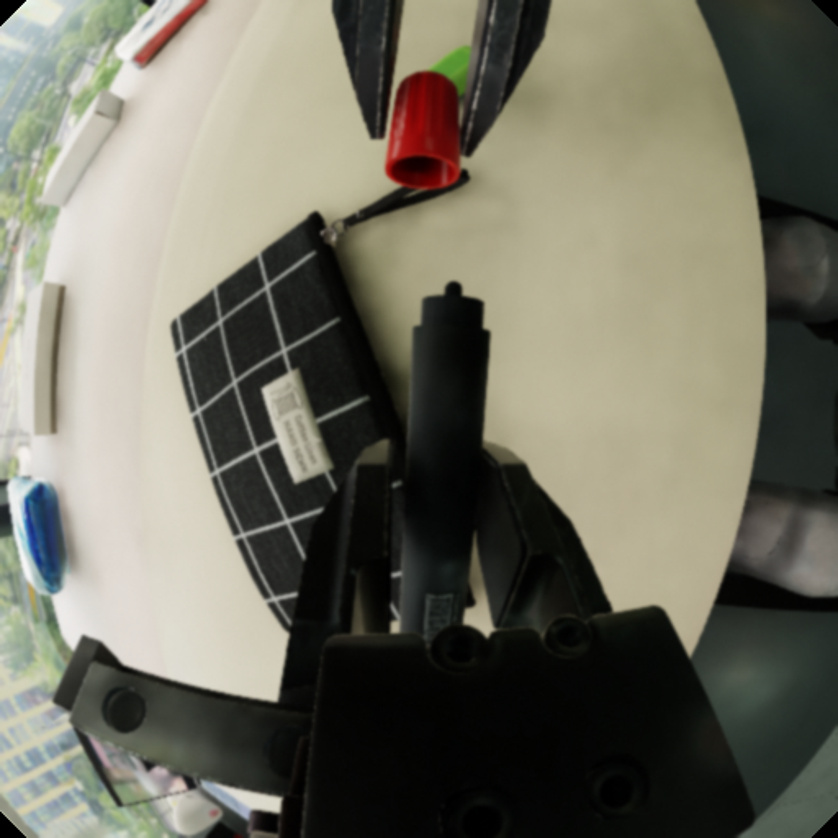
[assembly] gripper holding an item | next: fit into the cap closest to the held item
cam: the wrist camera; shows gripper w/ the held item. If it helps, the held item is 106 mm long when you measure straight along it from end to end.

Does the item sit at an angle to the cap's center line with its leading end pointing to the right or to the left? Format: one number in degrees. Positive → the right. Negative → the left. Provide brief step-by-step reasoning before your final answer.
Leading end at (453, 281)
50 mm back along its center line: (442, 482)
If it were straight, that would be at (442, 484)
The difference has a component of 0.3 px to the left
At about 4.01 px/mm, that's 0.3 / 4.01 = 0.1 mm
Its back end leans asin(0.1 / 50) = 0° that way
=> 0
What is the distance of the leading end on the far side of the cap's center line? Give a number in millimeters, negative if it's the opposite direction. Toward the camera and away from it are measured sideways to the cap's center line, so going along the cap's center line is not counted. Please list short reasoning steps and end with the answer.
Leading end at (453, 281), cap at (422, 172)
Gap along the axis ≈ 29.6 mm
Pushed straight in, it lands at (457, 177)
Its miss has a component of 3.6 px further from the camera
Scale that way ≈ 1.85 px/mm
Offset = 3.6 / 1.85 = 1.9 mm
=> 1.9
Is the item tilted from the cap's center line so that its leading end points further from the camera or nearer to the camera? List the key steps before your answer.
If it were straight, the item would be seen about 75° from end-on
It's seen about 76° from end-on
Its back end leans 76 - 75 = 1° further from the camera, so its leading end points nearer to the camera
=> Nearer
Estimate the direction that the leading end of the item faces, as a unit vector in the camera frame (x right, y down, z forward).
[0.05, -0.99, -0.11]
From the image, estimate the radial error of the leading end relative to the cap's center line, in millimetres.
9.4 mm
